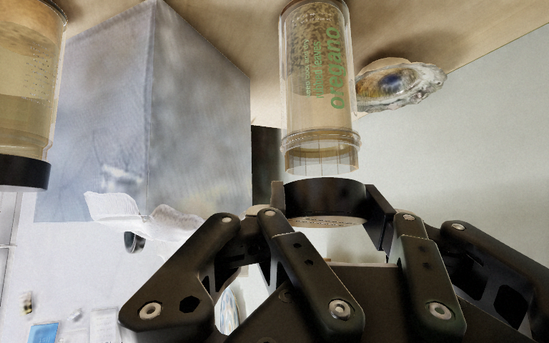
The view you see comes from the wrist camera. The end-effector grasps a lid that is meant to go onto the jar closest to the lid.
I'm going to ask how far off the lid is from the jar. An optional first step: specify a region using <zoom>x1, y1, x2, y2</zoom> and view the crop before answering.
<zoom>230, 100, 370, 240</zoom>
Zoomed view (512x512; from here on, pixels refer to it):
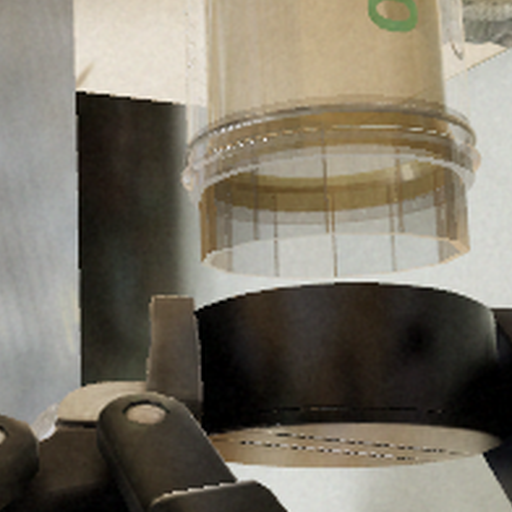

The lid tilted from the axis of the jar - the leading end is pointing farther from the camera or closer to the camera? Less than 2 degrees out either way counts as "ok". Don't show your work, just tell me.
farther

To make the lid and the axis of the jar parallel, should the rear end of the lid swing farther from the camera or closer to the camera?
farther

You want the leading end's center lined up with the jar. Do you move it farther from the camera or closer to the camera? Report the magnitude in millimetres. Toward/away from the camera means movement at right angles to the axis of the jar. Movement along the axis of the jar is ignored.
Unclear from this view: somewhere between 6 mm closer and 5 mm farther. A closer look or another angle would help.
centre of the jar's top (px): (332, 259)
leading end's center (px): (333, 327)
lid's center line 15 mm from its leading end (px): (337, 419)
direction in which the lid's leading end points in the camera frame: [0.01, -0.95, 0.32]
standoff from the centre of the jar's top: 11 mm
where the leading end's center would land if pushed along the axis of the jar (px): (330, 258)
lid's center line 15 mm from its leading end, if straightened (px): (338, 420)
